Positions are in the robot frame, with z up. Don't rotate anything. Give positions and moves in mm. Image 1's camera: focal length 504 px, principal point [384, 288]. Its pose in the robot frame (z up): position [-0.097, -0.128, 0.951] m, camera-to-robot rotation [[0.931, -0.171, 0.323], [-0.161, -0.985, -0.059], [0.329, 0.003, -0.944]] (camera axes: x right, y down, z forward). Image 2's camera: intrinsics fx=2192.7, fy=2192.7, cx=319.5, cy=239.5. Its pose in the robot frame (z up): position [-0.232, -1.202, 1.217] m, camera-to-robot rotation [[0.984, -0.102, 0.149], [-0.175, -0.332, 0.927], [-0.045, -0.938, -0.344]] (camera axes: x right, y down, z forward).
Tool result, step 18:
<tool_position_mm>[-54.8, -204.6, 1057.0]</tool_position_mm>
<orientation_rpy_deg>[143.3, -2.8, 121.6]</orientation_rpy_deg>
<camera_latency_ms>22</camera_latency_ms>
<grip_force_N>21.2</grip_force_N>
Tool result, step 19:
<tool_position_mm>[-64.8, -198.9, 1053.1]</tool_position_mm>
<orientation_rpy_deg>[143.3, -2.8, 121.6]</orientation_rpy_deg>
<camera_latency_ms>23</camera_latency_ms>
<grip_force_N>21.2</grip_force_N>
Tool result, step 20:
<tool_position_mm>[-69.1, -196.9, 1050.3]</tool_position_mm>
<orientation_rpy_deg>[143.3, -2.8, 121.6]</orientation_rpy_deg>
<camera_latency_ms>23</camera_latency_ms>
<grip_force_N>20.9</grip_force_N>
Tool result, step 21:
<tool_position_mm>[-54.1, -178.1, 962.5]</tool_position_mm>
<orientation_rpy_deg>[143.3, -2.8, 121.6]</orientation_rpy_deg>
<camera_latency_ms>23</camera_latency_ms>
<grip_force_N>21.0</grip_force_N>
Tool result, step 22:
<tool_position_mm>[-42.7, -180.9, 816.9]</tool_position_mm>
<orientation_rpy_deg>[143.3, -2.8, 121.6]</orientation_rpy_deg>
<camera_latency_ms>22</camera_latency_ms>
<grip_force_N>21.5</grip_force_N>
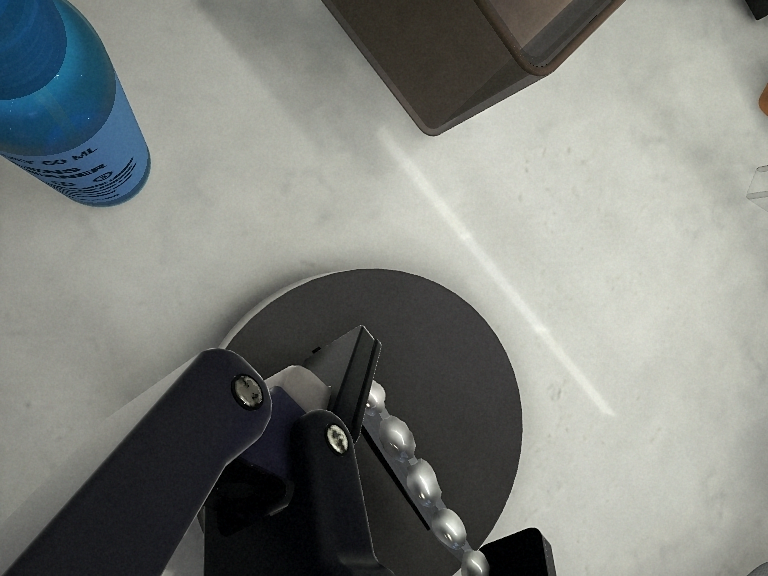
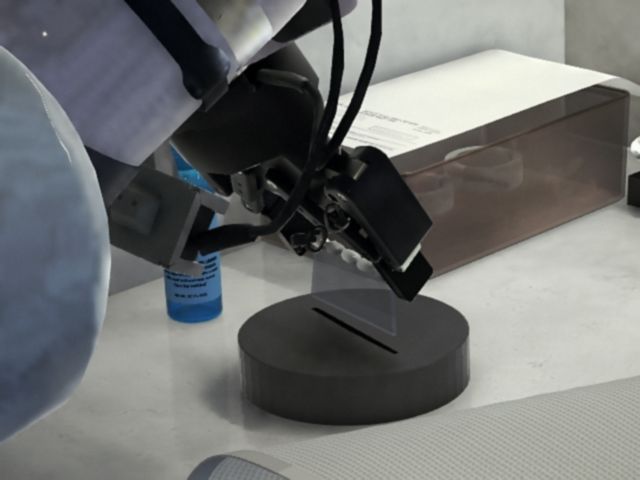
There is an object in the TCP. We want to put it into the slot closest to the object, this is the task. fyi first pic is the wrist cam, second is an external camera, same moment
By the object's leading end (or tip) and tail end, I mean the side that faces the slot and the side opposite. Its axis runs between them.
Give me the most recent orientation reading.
[143.3, -2.8, 121.6]
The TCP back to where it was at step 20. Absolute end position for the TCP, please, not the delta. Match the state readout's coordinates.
[-69.1, -196.9, 1050.3]
